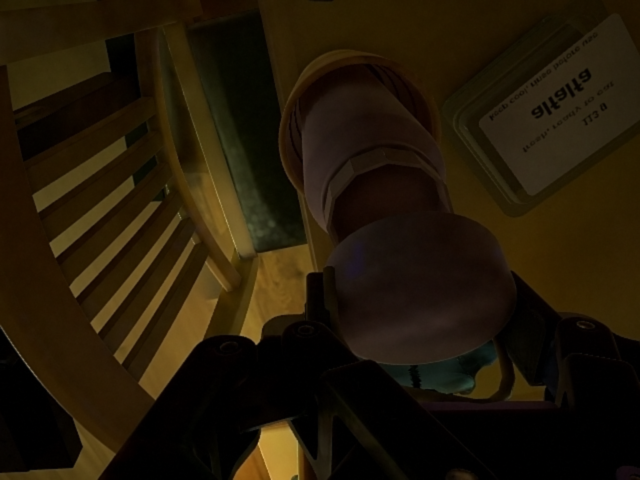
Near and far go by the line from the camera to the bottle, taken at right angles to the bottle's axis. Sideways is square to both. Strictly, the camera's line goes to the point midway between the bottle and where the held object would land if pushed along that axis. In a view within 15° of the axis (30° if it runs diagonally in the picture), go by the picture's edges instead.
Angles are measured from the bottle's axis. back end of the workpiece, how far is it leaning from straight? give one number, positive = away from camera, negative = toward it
+17°

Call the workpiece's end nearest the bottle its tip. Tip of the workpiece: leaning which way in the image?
Right

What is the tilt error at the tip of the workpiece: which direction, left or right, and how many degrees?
Right, 8°
